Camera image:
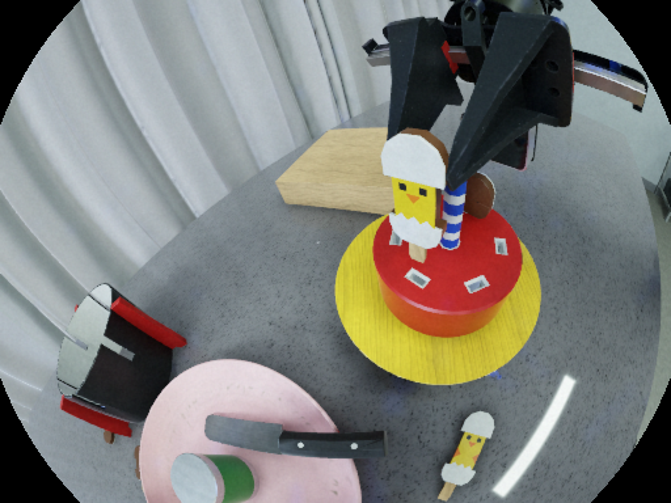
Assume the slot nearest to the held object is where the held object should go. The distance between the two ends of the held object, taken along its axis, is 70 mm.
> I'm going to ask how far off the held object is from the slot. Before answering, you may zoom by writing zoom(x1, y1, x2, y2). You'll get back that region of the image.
zoom(340, 190, 480, 330)
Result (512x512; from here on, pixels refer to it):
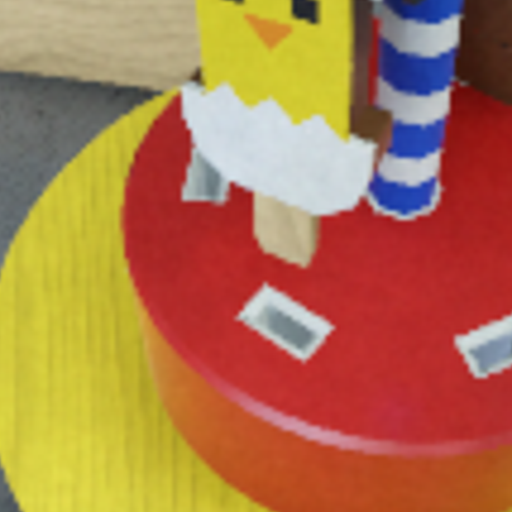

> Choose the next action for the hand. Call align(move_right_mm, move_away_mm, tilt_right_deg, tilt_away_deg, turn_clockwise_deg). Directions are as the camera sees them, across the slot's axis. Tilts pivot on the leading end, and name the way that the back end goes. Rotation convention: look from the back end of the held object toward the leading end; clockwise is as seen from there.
align(0.1, 0.3, -1, -2, 9)
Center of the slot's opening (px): (285, 321)
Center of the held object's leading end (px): (285, 256)
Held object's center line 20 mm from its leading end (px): (286, 157)
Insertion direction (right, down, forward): [0.25, 0.64, 0.72]
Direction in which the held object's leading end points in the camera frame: [0.24, 0.66, 0.71]
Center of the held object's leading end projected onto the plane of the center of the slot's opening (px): (284, 323)
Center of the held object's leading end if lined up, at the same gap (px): (286, 254)
